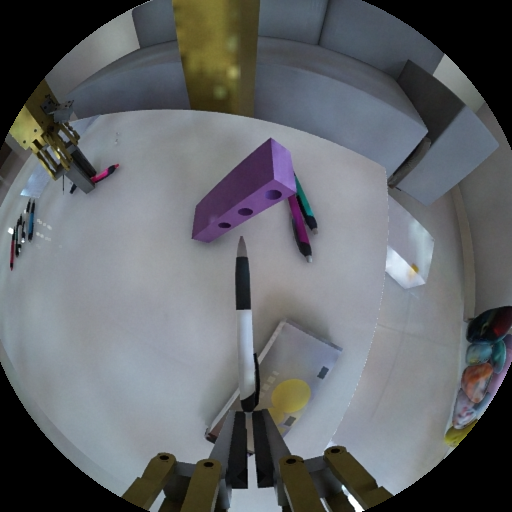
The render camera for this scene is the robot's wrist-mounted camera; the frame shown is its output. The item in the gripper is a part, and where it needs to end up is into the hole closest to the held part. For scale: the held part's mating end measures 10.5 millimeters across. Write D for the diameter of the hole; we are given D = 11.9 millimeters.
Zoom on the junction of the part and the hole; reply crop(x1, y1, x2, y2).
crop(200, 190, 300, 290)
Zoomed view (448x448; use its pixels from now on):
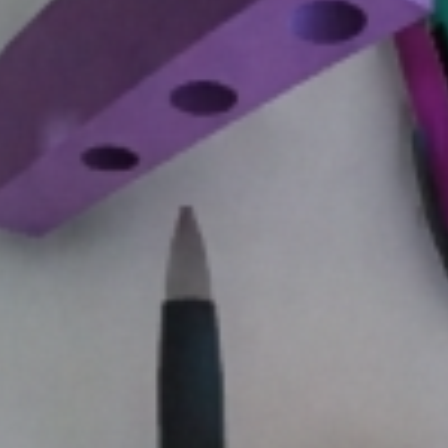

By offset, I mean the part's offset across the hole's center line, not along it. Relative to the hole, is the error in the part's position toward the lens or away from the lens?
Away from the lens

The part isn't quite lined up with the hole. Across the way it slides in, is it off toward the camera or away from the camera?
away

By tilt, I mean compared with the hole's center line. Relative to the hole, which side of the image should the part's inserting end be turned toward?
Right

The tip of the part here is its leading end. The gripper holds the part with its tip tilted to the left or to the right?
The tip is tilted to the left.

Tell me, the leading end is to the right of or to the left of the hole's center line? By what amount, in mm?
Left, 2.5 mm

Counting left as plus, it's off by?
2.5 mm
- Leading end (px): (186, 207)
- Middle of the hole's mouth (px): (203, 98)
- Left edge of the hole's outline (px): (168, 98)
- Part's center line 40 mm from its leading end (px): (192, 442)
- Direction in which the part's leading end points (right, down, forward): [-0.04, -0.95, 0.30]
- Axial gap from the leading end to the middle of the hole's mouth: 18.6 mm
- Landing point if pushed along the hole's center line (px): (188, 112)
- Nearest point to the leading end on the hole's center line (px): (201, 195)
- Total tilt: 2°
